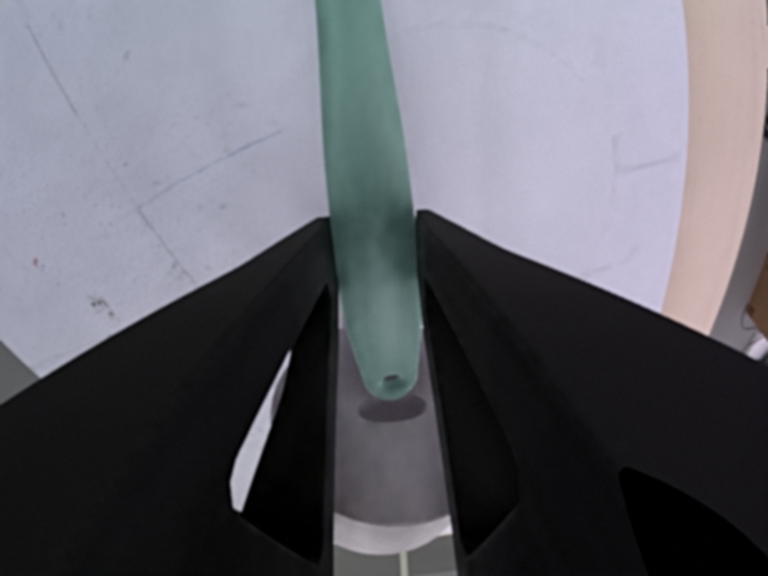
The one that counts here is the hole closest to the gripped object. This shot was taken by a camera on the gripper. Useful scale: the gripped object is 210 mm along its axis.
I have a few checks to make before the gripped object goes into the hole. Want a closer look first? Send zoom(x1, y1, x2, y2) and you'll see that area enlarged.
zoom(300, 150, 600, 450)
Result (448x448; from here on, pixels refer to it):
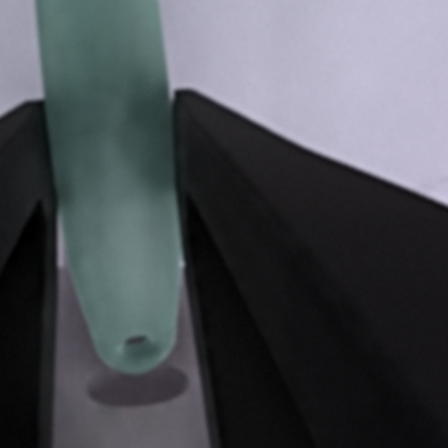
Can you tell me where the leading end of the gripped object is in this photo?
(138, 369)
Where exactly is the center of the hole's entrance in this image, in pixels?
(138, 385)
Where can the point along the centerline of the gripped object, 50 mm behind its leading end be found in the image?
(110, 122)
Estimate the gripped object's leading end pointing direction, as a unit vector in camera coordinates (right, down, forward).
[0.09, 0.85, 0.52]
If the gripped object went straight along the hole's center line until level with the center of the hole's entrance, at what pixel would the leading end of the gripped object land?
(137, 375)
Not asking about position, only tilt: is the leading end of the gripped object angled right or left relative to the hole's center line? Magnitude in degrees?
Right, 12°
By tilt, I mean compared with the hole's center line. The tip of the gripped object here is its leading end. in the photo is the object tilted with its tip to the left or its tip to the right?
right
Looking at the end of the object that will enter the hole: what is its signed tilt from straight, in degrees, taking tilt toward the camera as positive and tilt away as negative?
7°
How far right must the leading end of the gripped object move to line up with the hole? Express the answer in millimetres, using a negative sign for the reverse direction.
0.6
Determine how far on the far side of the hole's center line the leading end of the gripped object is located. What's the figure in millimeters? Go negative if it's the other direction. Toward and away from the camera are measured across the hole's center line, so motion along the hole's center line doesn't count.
2.1
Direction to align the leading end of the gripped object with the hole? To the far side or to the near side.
Near side
